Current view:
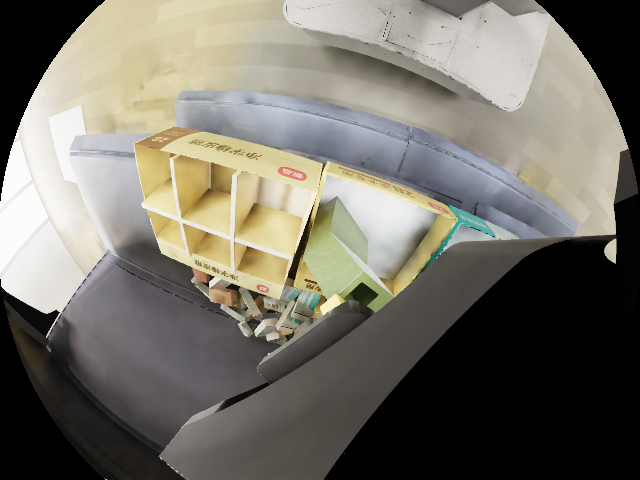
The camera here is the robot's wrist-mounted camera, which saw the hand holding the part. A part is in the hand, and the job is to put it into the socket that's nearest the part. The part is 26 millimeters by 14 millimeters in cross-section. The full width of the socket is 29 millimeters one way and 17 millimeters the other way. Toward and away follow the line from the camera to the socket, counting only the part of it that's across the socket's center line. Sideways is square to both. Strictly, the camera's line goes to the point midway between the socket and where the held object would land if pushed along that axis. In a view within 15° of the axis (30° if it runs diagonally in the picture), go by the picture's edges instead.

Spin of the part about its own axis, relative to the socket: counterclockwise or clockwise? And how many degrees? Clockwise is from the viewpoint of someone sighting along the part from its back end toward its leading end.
Clockwise, 3°

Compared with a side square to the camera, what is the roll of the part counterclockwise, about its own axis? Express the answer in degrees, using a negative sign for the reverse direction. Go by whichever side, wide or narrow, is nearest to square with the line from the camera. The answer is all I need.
+18

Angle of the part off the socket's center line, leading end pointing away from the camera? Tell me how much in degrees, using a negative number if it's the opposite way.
+15

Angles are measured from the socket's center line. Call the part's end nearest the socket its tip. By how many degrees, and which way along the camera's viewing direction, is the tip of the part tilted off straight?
15° away from the camera

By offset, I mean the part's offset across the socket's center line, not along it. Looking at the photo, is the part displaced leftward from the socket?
Yes

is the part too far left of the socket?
yes

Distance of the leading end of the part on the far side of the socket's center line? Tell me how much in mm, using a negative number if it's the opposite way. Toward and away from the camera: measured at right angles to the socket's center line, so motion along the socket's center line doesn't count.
-8.5

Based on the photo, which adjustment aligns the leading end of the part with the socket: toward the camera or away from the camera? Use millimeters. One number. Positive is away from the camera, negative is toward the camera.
+8.5

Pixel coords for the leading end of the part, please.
(339, 309)

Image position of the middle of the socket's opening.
(362, 297)

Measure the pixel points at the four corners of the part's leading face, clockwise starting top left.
(318, 306), (335, 292), (358, 311), (342, 324)

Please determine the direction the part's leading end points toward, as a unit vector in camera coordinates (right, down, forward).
[-0.25, -0.37, 0.89]

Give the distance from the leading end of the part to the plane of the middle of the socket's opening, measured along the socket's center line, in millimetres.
3.2 mm

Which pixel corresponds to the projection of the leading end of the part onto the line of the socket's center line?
(364, 300)

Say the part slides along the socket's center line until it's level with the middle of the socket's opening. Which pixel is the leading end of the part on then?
(337, 305)
